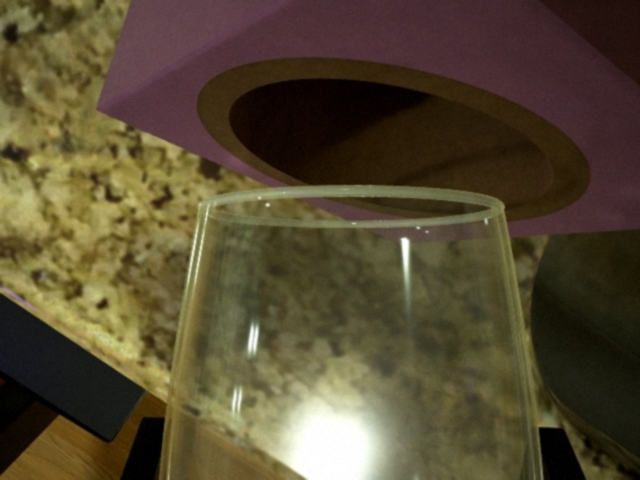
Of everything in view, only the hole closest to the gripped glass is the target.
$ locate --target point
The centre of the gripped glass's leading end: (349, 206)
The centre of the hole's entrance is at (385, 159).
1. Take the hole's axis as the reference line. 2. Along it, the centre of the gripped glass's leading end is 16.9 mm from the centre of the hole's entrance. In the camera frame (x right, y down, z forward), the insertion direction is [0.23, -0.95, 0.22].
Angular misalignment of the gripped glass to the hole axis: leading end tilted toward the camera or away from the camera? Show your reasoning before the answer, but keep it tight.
If it were straight, the gripped glass would be seen about 74° from end-on
It's seen about 83° from end-on
Its tail end leans 83 - 74 = 9° away from the camera, so its leading end points toward the camera
Answer: Toward
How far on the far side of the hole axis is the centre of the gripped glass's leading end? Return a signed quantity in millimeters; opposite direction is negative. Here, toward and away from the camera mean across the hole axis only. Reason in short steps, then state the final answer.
Leading end at (349, 206), hole at (385, 159)
Gap along the axis ≈ 16.9 mm
Pushed straight in, it lands at (365, 139)
Its miss has a component of 15.2 px toward the camera
Scale that way ≈ 1.52 px/mm
Offset = 15.2 / 1.52 = 10.0 mm
Answer: -10.0
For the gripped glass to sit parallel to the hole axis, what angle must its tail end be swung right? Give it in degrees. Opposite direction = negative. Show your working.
Leading end at (349, 206)
50 mm back along its center line: (349, 428)
If it were straight, that would be at (299, 427)
The difference has a component of 50.0 px right
At about 4.59 px/mm, that's 50.0 / 4.59 = 10.9 mm
Its tail end leans asin(10.9 / 50) = 13° that way, so its leading end points left
Answer: -13
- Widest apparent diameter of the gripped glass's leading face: 307 px
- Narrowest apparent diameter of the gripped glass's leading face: 37 px
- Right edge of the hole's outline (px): (544, 193)
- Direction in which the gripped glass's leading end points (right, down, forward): [0.00, -1.00, 0.07]
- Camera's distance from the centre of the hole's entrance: 17.3 cm
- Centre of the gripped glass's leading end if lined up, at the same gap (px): (371, 223)
